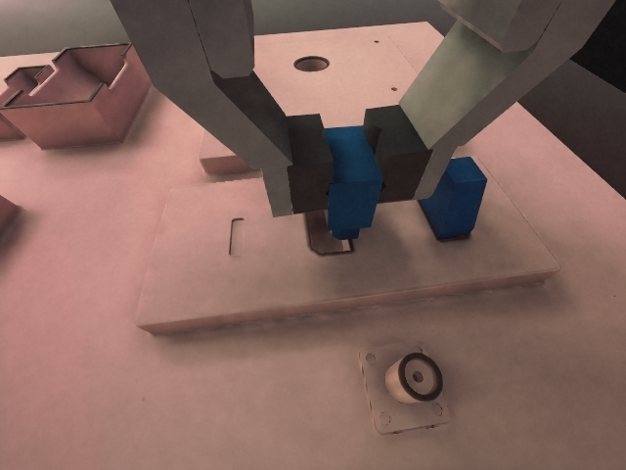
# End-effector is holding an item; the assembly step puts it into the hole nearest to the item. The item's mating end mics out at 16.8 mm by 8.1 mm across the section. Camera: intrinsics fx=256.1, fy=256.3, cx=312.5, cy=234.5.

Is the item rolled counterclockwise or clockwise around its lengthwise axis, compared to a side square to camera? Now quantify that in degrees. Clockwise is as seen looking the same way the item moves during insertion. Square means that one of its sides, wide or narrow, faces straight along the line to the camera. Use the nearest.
13° counterclockwise

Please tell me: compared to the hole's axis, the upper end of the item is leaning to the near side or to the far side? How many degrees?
1° to the far side

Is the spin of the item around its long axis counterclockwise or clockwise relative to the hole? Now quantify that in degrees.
2° clockwise

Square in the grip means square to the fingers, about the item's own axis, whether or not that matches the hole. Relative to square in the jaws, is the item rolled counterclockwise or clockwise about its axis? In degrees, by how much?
3° clockwise

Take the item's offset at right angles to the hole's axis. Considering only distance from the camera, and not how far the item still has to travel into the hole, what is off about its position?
It is too far from the camera

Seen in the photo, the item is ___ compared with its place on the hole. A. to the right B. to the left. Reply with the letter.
A

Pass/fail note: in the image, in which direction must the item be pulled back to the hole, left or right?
Left

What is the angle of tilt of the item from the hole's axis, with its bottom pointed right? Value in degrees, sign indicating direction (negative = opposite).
0

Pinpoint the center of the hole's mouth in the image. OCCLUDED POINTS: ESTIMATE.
(326, 225)

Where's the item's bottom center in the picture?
(341, 218)

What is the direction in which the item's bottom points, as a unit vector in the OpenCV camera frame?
[0.02, 0.58, 0.81]

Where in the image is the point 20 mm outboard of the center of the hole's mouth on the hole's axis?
(327, 177)

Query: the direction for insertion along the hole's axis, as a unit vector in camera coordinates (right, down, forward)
[0.03, 0.57, 0.82]

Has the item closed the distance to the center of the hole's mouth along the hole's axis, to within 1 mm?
Yes

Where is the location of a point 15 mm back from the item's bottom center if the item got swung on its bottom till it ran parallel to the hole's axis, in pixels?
(344, 184)

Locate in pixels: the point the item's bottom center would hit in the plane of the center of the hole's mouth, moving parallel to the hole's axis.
(340, 218)
